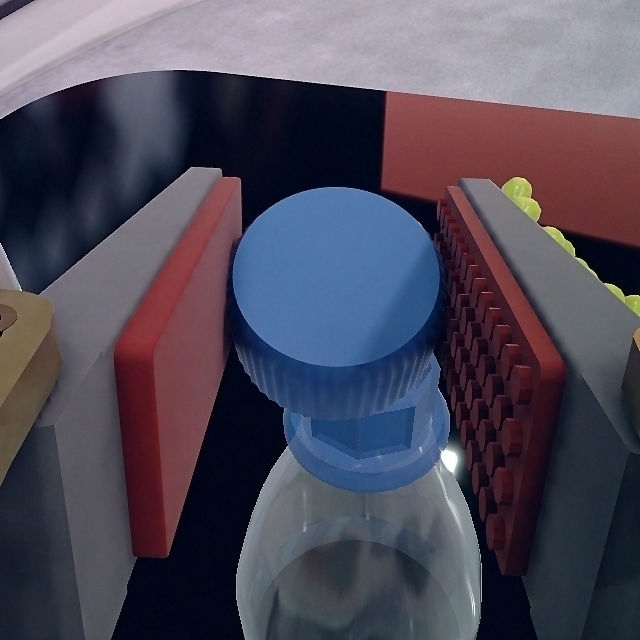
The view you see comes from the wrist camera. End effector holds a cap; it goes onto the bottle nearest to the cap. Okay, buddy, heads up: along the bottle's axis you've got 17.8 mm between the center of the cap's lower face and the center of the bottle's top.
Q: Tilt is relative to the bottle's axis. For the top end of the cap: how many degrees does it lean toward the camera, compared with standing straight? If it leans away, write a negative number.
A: +19°

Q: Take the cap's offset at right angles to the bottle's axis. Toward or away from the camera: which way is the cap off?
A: Toward the camera

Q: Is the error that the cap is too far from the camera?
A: No

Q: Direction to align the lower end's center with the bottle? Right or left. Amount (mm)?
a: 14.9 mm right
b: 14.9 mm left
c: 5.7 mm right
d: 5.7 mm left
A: c

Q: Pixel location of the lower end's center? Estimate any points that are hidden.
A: x=334, y=324

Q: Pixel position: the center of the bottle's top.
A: x=368, y=360

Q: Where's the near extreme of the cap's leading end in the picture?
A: x=330, y=421

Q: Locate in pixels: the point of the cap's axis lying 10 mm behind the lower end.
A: x=335, y=293

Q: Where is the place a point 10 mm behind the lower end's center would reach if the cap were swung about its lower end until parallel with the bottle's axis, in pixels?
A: x=334, y=274

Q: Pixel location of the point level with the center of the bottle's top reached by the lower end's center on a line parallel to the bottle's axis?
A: x=334, y=399

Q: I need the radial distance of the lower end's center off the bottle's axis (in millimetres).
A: 10.5
